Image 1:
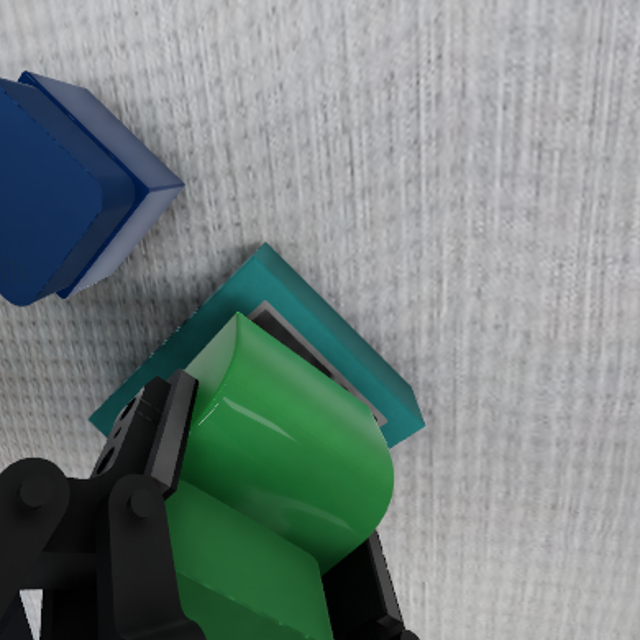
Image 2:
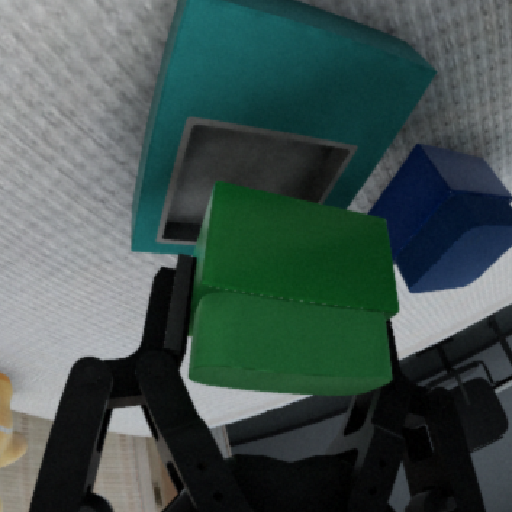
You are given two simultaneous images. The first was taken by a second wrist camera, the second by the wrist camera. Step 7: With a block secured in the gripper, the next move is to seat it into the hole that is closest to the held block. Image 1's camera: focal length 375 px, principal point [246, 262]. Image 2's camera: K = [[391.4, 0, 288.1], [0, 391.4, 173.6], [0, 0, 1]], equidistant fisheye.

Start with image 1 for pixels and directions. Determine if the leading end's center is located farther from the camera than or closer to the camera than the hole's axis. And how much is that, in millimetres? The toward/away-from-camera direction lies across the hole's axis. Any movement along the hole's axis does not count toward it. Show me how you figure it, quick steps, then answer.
Image 1: leading end at [249, 420], hole at [266, 407]
Image 2: leading end at [278, 247], hole at [251, 197]
Let g be the gap along the axis, d the offset away from image 1's camera, and s the offset to the right in image 1
s ≈ -5.1 mm
In image 1 it looks 6.1 mm out along the axis: 0.6 g + 0.8 d + 0.02 s = 6.1
In image 2 it looks 22.1 mm out along the axis: 0.75 g - 0.66 d + 0.03 s = 22.1
Solving: g = 22.0 mm, d = -8.7 mm
=> 8.7 mm closer
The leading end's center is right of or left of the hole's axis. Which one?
Left
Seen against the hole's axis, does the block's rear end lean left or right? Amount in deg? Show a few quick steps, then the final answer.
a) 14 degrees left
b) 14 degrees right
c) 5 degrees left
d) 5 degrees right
Leading end at [249, 420]
50 mm back along its center line: [258, 567]
If it were straight, that would be at [207, 555]
The difference has a component of 53.2 px right
At about 4.25 px/mm, that's 53.2 / 4.25 = 12.5 mm
Its rear end leans asin(12.5 / 50) = 14° that way, so its leading end points left
=> b
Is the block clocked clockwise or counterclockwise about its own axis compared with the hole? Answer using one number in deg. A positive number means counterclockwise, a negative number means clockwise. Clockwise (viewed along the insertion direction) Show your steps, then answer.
Across its leading end, its midline runs from [179, 374] to [312, 462]
Matched to the hole, that would run from [182, 370] to [308, 465]
So it's rolled about 4° counterclockwise
=> 4
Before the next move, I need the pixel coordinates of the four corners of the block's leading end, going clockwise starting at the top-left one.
[237, 309], [370, 408], [259, 511], [127, 433]
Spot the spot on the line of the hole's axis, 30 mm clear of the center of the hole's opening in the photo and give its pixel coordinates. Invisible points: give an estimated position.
[253, 460]
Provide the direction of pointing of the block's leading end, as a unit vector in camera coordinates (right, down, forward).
[-0.04, -0.31, 0.95]
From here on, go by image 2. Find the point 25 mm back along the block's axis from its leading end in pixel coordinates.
[277, 304]
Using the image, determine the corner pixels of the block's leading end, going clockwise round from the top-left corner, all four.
[215, 179], [387, 218], [319, 291], [189, 268]
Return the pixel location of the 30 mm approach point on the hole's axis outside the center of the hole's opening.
[266, 256]
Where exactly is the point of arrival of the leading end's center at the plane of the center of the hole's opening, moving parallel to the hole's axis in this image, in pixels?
[266, 206]
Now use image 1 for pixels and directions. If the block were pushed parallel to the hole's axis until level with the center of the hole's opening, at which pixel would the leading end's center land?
[259, 386]
